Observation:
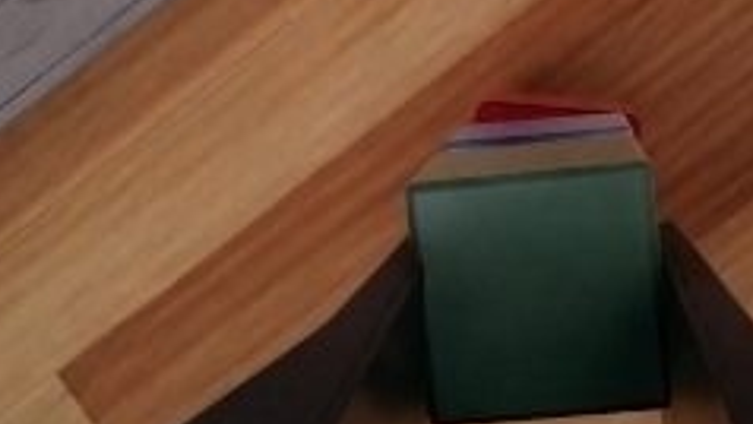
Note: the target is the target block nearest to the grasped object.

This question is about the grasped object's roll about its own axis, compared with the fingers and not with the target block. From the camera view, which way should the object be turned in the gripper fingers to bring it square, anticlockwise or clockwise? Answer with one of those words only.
clockwise
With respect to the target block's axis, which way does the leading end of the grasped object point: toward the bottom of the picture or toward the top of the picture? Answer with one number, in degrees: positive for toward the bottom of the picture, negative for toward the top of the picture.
-1
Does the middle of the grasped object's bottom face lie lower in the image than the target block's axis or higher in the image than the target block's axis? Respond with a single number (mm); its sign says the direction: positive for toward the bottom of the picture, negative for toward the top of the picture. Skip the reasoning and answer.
0.1
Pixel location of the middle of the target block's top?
(544, 231)
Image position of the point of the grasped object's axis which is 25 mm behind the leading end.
(540, 288)
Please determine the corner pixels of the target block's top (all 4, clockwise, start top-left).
(440, 141), (633, 126), (650, 323), (455, 336)
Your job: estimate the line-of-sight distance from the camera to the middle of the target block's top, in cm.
16.5 cm
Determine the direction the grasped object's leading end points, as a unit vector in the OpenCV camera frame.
[0.05, 0.00, 1.00]
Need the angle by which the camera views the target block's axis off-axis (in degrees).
11°
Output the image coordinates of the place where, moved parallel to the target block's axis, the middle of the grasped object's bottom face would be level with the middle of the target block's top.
(545, 232)
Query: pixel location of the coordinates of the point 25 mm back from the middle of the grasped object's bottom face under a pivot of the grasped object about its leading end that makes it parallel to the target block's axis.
(538, 285)
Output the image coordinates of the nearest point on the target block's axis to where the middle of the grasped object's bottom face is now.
(543, 242)
